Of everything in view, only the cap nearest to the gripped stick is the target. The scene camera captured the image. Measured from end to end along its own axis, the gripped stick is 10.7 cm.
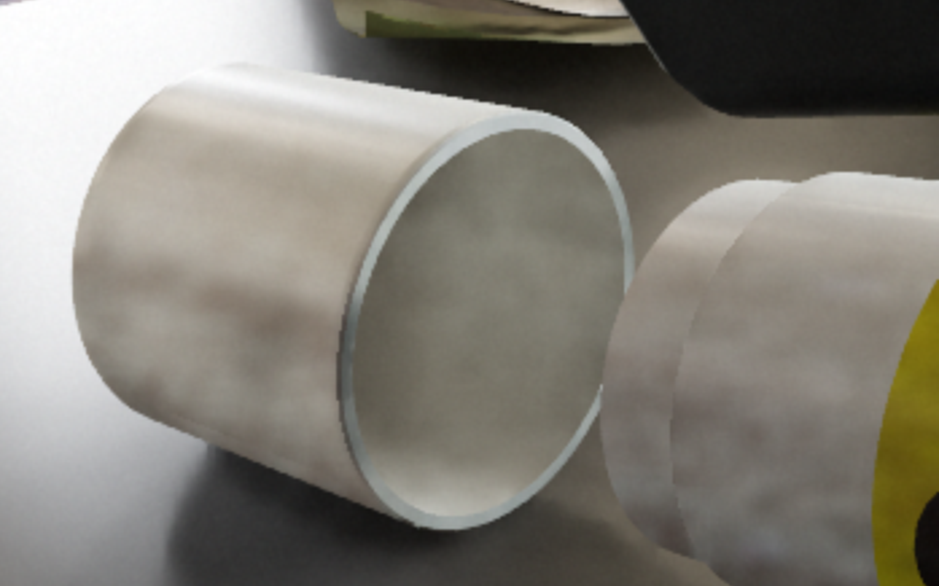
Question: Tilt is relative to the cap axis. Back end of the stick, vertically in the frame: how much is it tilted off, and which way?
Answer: 3°, up

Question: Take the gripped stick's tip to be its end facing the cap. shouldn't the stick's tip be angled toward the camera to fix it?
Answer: yes

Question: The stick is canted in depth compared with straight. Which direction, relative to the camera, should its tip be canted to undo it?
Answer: Toward the camera

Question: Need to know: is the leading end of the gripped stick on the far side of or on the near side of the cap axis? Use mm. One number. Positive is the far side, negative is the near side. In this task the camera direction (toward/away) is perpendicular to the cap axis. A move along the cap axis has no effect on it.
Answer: -2.3

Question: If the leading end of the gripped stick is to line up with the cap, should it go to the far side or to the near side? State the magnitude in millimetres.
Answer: 2.3 mm to the far side

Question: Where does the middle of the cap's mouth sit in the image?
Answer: (494, 326)

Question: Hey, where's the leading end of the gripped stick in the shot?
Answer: (724, 368)

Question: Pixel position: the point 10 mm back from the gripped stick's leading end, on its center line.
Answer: (867, 399)

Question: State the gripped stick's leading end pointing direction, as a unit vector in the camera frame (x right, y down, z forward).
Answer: [-0.53, -0.19, 0.83]

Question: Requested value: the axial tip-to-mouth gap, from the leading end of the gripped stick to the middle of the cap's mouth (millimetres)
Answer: 19.8

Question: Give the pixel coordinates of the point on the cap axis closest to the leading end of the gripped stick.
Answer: (738, 395)

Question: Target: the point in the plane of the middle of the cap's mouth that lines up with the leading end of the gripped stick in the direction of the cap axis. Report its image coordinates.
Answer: (480, 301)

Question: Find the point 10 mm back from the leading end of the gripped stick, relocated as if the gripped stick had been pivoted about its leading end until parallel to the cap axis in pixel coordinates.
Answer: (870, 409)
